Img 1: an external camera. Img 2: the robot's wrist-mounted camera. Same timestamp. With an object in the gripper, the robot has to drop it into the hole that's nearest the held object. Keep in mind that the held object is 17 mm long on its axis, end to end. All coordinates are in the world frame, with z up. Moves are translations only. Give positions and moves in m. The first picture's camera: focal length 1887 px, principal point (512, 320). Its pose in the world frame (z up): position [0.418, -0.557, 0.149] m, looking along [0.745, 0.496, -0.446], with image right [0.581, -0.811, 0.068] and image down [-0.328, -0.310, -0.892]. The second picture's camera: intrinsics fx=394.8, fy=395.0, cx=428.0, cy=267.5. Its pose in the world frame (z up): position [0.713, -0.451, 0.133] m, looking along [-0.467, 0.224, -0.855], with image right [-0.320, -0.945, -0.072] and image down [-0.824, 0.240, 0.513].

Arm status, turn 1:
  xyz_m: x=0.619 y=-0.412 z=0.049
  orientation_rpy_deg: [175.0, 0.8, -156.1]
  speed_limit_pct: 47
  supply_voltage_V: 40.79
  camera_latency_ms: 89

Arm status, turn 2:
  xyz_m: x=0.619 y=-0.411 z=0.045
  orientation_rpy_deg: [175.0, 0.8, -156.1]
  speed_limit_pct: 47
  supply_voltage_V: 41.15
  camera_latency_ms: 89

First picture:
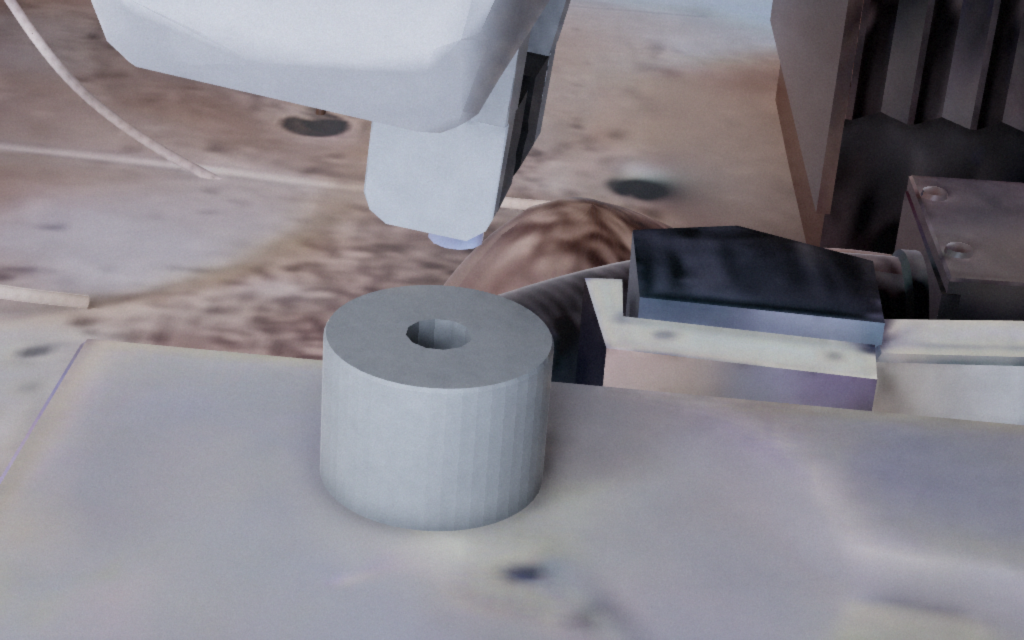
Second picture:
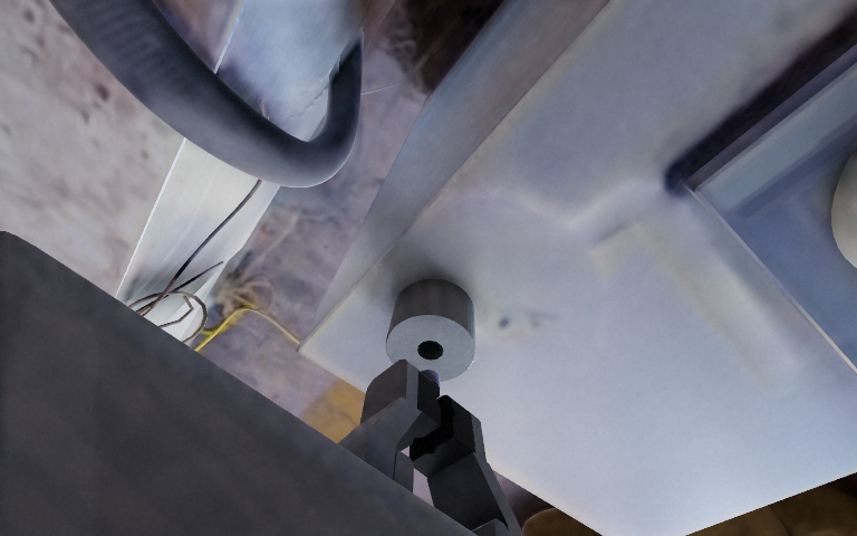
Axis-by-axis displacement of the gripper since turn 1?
x=0.000 y=0.001 z=-0.004

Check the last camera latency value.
89 ms

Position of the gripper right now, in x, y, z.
x=0.619 y=-0.411 z=0.045

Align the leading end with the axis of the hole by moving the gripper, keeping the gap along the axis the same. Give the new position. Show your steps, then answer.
Now at x=0.619 y=-0.411 z=0.045
Move by x=-0.001 y=0.001 z=0.000
x: 0.619 - 0.001 = 0.618
y: -0.411 + 0.001 = -0.410
z: 0.045 + 0.000 = 0.045
So: x=0.618 y=-0.410 z=0.045
